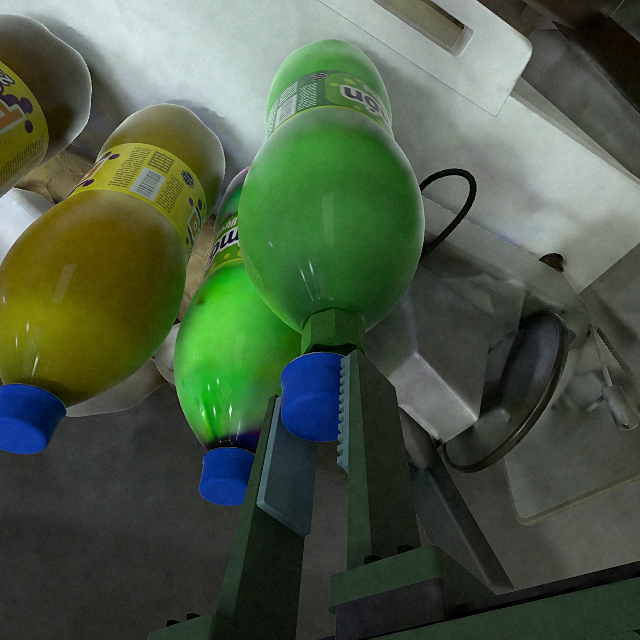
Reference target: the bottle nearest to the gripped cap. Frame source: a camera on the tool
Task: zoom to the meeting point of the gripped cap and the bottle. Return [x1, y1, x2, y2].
[210, 290, 390, 470]
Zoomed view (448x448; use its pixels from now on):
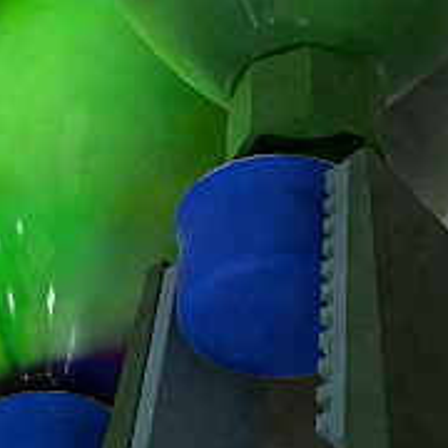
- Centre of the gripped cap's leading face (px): (278, 224)
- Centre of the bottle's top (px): (308, 173)
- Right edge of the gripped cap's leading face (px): (382, 221)
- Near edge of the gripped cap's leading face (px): (276, 153)
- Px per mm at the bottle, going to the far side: 4.5
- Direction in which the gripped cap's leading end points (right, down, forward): [-0.02, -0.68, 0.73]
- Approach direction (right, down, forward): [0.00, -0.68, 0.74]
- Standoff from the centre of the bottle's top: 0.0046 m
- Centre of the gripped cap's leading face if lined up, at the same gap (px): (309, 195)
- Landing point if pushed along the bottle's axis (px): (278, 201)
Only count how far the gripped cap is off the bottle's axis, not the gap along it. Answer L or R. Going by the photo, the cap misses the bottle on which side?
L
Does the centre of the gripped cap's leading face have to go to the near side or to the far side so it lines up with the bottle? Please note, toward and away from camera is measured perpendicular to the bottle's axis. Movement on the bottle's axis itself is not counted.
Near side
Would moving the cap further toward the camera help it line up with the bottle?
Yes
